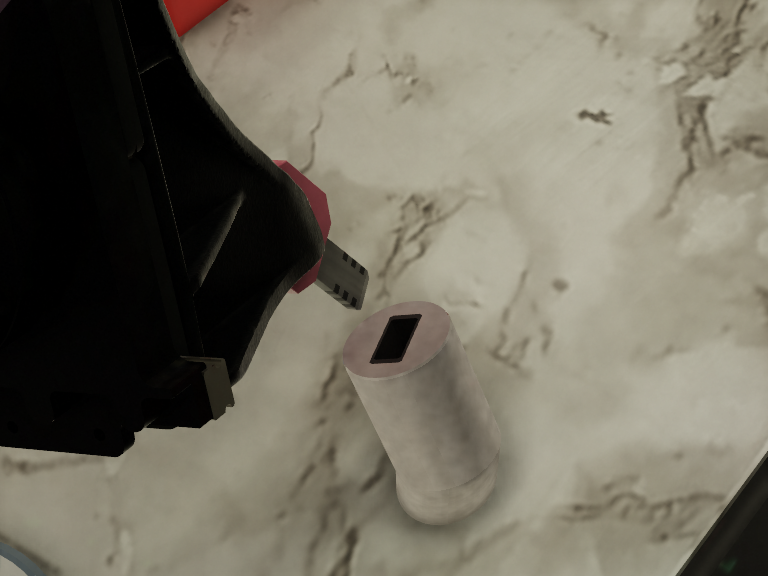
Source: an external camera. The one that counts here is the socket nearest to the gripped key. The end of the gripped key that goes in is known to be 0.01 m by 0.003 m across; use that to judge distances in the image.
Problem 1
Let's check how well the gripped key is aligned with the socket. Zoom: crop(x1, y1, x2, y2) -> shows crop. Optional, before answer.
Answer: crop(270, 190, 470, 390)
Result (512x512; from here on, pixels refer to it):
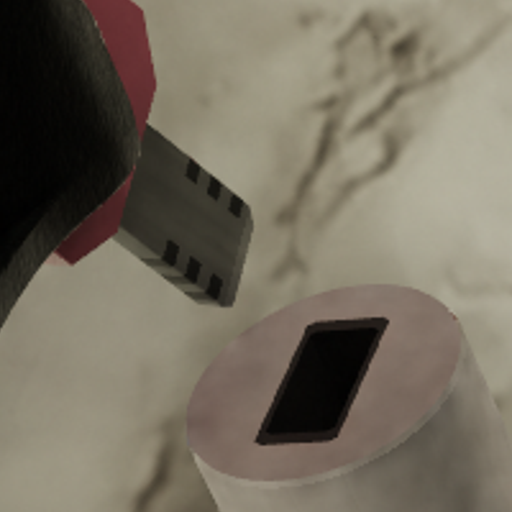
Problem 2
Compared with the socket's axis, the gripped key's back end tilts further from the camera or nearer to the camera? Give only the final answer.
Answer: nearer
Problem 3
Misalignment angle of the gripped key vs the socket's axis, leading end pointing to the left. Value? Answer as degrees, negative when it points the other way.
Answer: -16
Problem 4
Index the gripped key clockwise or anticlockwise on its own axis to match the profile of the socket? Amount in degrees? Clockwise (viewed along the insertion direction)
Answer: anticlockwise, 8°
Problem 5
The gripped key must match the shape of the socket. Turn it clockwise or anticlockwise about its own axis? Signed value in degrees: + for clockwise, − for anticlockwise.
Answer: -8
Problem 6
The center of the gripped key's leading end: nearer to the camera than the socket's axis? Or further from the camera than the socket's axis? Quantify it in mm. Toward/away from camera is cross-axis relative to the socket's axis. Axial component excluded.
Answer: further, 2 mm
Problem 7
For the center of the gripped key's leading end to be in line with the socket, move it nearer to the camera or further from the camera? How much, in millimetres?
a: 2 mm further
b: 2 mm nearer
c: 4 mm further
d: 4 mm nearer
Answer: b
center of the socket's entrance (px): [322, 380]
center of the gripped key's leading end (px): [239, 266]
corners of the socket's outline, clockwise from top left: [311, 331], [379, 327], [333, 430], [263, 434]
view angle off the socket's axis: 55°
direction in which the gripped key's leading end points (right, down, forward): [0.47, 0.38, 0.80]
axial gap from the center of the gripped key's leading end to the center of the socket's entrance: 14 mm
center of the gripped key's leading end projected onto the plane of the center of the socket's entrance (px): [293, 382]
